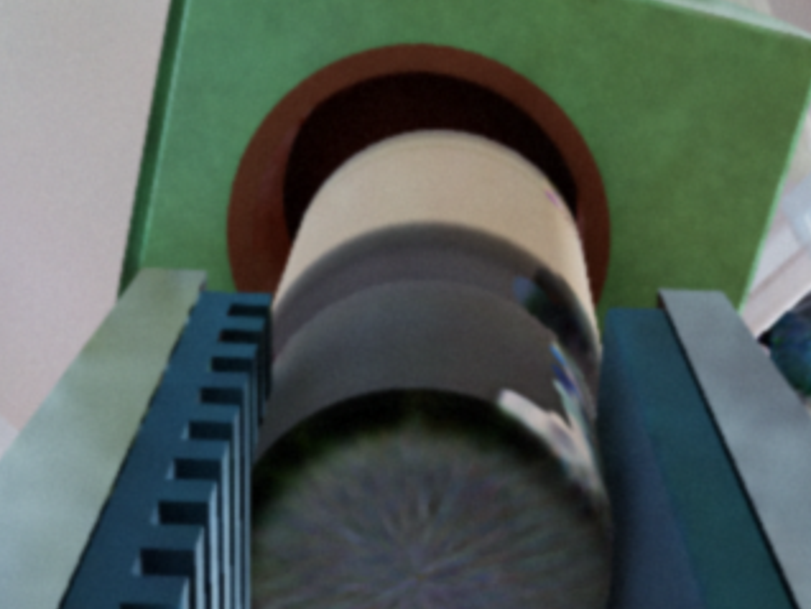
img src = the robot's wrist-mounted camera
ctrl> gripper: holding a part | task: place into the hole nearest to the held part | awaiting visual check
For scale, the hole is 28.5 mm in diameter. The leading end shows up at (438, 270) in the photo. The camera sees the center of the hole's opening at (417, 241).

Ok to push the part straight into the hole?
No. Tilt the part's back end 2° toward the top of the picture, pivoting on its leading end. Shift the part 2 mm left and 2 mm toward the top of the picture. Then slide it straight in.
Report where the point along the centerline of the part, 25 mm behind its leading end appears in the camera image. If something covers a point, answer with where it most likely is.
(431, 366)
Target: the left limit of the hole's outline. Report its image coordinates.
(252, 239)
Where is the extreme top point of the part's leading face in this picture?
(438, 126)
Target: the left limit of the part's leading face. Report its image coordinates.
(295, 270)
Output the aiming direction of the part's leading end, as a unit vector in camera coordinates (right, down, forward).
[0.03, -0.38, 0.93]
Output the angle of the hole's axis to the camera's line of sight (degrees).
13
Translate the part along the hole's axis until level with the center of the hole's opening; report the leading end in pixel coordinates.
(439, 263)
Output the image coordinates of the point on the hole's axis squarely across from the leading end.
(415, 248)
